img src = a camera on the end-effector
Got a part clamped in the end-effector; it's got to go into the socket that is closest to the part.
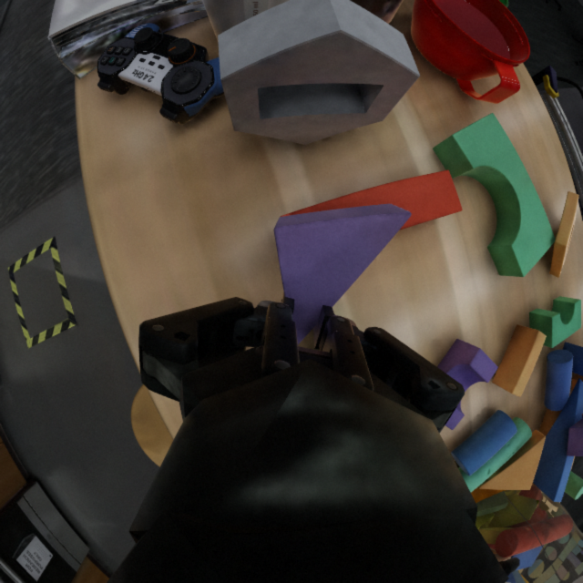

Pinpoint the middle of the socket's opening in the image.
[318, 100]
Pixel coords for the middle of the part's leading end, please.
[339, 213]
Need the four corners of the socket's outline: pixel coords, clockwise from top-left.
[257, 88], [384, 84], [365, 113], [259, 119]
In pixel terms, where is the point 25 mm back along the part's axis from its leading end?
[344, 253]
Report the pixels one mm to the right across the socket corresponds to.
1.6
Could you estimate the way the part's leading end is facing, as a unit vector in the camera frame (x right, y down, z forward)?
[-0.15, -0.91, -0.39]
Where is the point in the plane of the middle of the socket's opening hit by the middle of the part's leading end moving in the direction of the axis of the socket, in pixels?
[318, 100]
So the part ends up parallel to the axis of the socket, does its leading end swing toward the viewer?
no
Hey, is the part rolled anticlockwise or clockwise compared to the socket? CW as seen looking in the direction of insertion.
anticlockwise
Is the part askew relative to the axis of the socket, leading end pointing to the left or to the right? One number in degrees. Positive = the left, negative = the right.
-2
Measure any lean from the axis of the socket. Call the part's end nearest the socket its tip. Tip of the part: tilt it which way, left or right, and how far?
2° to the left
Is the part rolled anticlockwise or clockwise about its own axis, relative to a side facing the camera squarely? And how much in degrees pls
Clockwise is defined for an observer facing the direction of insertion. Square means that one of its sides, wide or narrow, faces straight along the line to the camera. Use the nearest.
clockwise, 6°
